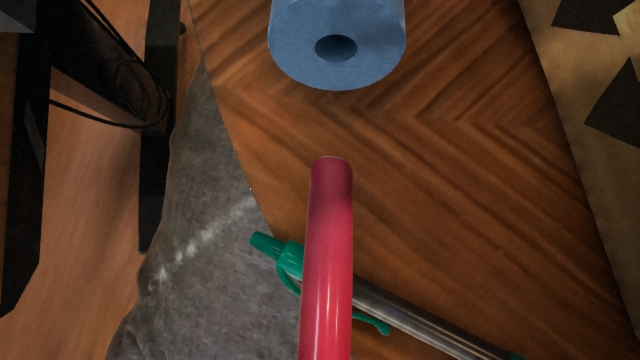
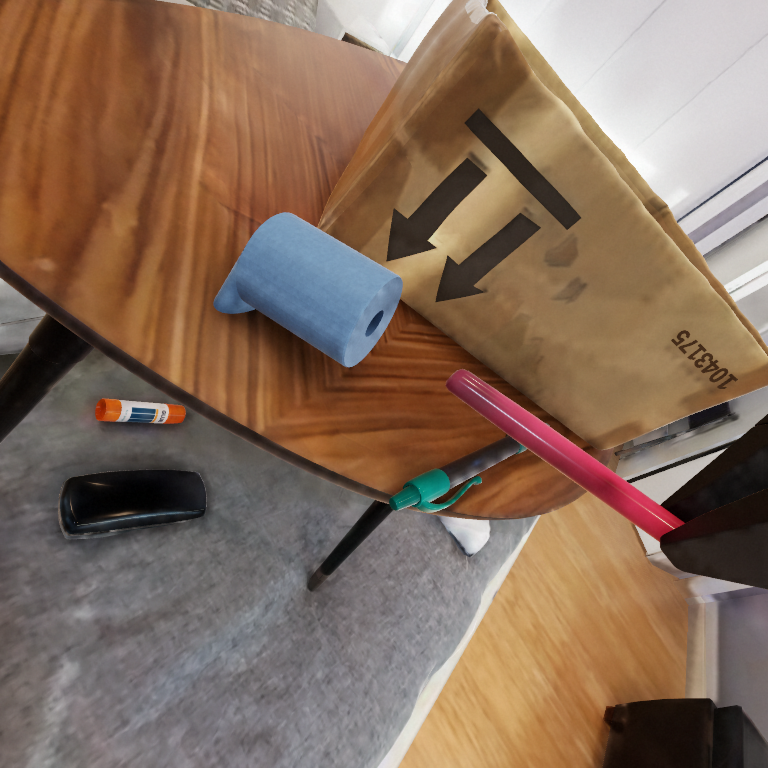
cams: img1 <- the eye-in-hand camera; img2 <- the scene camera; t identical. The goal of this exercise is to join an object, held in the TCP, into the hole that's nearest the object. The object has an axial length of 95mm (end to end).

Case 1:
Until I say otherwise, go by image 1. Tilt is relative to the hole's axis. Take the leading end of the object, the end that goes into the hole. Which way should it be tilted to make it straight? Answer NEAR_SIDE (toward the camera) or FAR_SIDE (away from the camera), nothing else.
FAR_SIDE
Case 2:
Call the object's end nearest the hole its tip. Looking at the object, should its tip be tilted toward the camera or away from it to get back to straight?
away
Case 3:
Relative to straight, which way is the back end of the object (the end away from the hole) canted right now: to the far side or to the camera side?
Far side
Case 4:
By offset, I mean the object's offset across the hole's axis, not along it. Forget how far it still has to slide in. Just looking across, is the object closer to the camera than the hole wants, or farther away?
farther away
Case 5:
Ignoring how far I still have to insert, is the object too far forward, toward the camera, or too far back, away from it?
It's too far back.
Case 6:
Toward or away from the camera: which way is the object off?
Away from the camera
